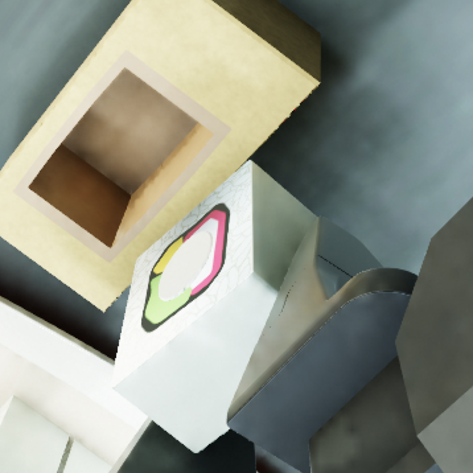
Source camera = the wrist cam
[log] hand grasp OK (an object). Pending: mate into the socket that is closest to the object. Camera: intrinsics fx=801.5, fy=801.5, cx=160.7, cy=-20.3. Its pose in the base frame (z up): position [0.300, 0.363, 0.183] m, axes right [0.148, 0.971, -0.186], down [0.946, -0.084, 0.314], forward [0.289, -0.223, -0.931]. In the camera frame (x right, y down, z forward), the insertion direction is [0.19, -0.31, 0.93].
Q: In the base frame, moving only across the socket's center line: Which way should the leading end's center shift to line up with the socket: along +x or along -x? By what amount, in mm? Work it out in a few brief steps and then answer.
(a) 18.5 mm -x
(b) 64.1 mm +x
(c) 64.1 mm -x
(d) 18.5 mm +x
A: Move right ≈ -28.6 mm, along [0.39, 0.92, 0.00]
Move farther from the camera ≈ -8.0 mm, along [0.92, -0.39, 0.00]
x: -28.6 × 0.39 + -8.0 × 0.92 = -18.5 mm
Final answer: a
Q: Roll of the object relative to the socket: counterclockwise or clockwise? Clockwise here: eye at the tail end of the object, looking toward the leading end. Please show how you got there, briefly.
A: Across its leading end, its midline runs from [191, 210] to [261, 268]
Matched to the socket, that would run from [188, 213] to [264, 265]
So it's rolled about 6° clockwise
Final answer: clockwise
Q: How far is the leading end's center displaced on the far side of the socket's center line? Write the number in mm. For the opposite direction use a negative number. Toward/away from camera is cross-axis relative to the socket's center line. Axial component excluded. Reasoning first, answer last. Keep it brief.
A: Leading end at [227, 239], socket at [117, 161]
Gap along the axis ≈ 3.5 mm
Pushed straight in, it lands at [228, 230]
Its miss has a component of 29.8 px farther from the camera
Scale that way ≈ 3.72 px/mm
Offset = 29.8 / 3.72 = 8.0 mm
Final answer: 8.0
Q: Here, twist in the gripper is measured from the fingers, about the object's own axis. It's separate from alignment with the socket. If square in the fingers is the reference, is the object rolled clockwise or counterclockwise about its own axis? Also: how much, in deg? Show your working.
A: Across its leading end, its midline runs from [191, 210] to [261, 268]
Square in the fingers, that would run from [187, 214] to [265, 264]
So it's rolled about 8° clockwise
Final answer: clockwise, 8 degrees
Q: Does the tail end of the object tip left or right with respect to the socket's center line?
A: right
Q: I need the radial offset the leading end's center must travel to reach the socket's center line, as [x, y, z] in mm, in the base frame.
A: [-18.5, -23.2, 0.0]
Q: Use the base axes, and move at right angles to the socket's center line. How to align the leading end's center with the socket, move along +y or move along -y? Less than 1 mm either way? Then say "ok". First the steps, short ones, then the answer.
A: Move right ≈ -28.6 mm, along [0.39, 0.92, 0.00]
Move farther from the camera ≈ -8.0 mm, along [0.92, -0.39, 0.00]
y: -28.6 × 0.92 + -8.0 × -0.39 = -23.2 mm
Final answer: -y
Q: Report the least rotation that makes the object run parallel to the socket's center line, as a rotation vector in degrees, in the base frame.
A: [5, -1, 0]
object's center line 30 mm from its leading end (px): [222, 338]
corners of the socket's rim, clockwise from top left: [123, 65], [215, 135], [112, 249], [26, 186]
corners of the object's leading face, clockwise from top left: [136, 259], [251, 157], [322, 218], [204, 315]
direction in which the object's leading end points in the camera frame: [0.10, -0.32, 0.94]
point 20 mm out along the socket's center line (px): [94, 213]
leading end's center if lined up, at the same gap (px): [113, 170]
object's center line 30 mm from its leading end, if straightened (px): [209, 337]
